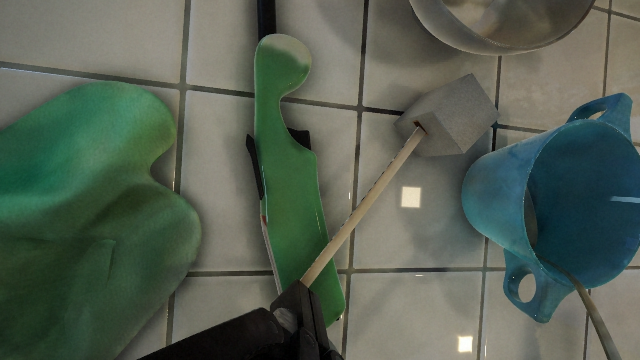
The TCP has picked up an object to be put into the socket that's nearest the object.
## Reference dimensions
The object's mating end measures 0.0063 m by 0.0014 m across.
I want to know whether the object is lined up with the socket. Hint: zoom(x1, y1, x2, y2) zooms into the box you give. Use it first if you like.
zoom(380, 90, 480, 190)
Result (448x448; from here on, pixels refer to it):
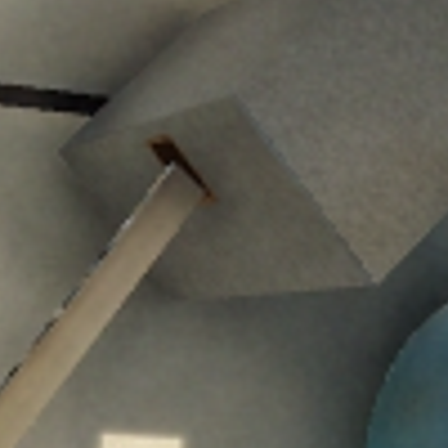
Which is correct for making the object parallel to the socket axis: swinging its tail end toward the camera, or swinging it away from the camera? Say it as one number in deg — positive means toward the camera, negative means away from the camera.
-2
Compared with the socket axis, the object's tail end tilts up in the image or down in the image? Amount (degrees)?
8° down
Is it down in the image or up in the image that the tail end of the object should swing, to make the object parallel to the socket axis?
Up
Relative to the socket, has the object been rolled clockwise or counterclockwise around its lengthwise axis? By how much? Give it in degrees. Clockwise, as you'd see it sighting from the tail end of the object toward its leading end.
Hard to tell from this view: probably between 35° clockwise and 9° counterclockwise. I'd look again from closer, or from another side.
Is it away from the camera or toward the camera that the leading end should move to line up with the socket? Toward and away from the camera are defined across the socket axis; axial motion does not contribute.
Away
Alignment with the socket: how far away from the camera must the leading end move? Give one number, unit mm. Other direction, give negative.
1.8
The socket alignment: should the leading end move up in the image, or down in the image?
Up
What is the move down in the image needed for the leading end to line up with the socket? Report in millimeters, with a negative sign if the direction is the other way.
-1.5
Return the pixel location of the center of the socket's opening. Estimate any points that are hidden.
[181, 170]
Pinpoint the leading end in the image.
[188, 178]
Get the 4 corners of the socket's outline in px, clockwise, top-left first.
[149, 145], [170, 139], [213, 196], [191, 200]
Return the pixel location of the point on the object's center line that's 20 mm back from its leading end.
[107, 284]
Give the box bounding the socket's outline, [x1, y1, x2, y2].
[149, 139, 213, 200]
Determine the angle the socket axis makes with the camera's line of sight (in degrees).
60
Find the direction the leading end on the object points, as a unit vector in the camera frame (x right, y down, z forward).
[0.62, -0.75, 0.21]
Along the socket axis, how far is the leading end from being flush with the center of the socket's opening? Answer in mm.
1.1 mm
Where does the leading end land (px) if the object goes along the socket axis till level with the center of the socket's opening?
[193, 173]
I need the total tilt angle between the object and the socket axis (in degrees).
8
